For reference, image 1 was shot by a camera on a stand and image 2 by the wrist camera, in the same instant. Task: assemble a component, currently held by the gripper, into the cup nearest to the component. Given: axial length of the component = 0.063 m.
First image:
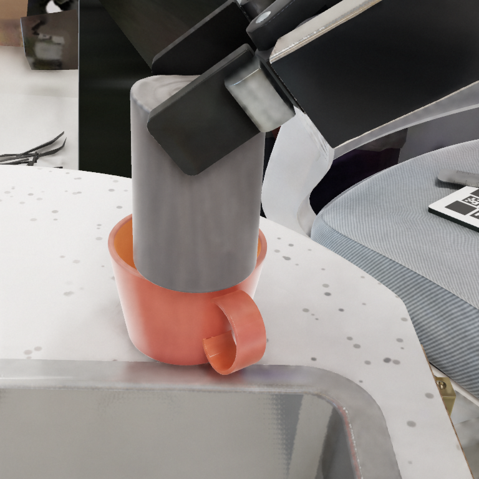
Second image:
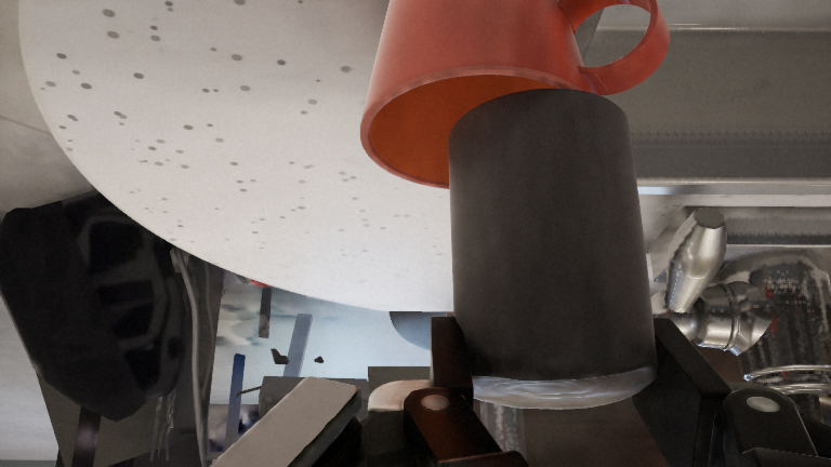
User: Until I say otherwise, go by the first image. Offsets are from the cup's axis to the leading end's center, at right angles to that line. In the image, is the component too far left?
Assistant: No
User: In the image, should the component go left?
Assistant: Yes
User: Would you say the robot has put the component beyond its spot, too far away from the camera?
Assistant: No
